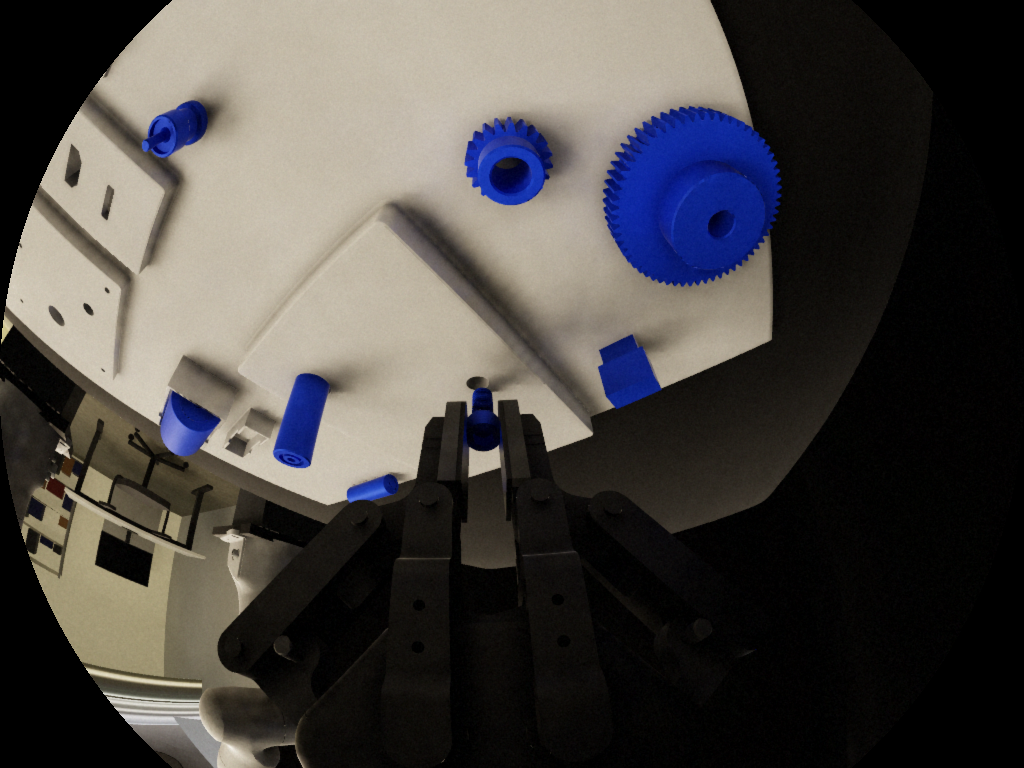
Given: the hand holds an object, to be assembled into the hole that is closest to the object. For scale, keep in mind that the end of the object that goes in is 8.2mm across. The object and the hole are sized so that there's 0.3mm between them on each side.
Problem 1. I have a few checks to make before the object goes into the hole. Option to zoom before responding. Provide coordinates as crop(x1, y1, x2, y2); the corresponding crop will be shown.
crop(440, 370, 560, 490)
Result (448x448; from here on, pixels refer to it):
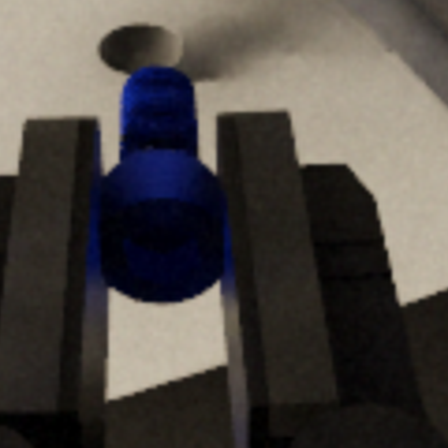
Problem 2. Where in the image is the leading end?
(158,94)
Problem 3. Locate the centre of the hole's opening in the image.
(140,51)
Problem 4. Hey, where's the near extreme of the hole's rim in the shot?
(139,25)
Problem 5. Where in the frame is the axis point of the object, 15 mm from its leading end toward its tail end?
(160,171)
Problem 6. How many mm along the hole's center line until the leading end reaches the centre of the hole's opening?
3.6 mm
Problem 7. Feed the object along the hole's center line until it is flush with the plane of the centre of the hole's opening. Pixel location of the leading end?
(157,68)
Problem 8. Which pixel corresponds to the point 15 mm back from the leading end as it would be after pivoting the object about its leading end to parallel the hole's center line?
(161,211)
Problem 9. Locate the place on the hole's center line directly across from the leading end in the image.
(140,77)
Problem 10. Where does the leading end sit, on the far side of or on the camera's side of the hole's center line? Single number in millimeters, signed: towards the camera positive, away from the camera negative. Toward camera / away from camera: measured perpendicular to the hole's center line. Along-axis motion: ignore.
-3.3
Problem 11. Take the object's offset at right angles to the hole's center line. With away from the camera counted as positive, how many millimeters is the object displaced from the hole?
3.3 mm
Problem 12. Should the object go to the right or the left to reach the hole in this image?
The left
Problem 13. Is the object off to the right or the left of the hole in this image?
The right
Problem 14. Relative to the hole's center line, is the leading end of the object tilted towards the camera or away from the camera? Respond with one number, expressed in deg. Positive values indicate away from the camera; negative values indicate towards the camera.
23.1
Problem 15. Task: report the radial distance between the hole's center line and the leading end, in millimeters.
3.8
